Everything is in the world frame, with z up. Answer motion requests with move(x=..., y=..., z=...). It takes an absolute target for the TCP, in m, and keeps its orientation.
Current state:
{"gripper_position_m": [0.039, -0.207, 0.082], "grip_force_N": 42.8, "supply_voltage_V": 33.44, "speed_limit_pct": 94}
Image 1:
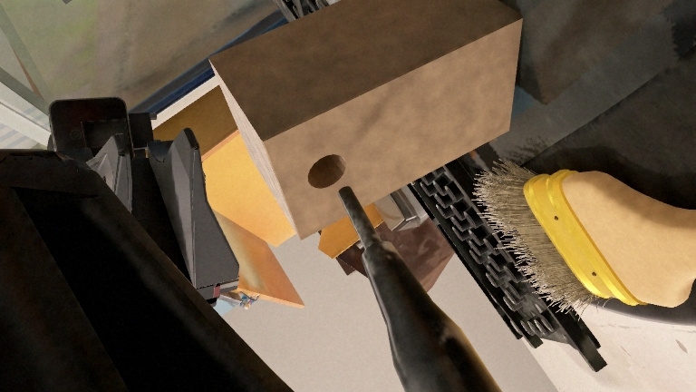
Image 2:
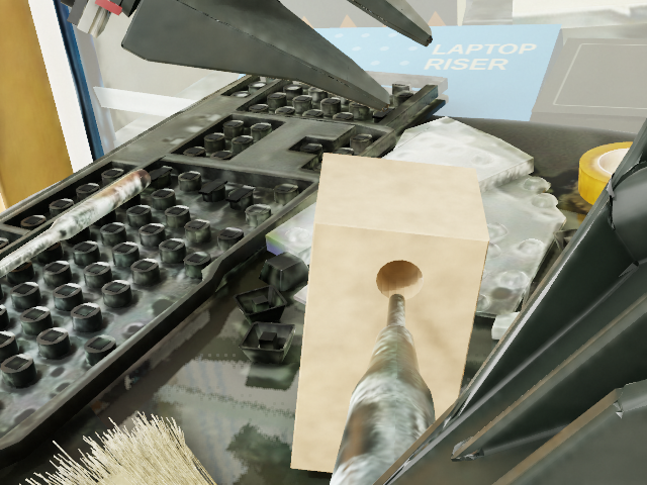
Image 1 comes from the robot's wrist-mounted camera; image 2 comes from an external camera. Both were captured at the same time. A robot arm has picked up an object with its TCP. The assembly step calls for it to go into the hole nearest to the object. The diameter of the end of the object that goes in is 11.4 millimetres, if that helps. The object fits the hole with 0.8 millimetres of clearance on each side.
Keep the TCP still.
move(x=0.039, y=-0.207, z=0.082)
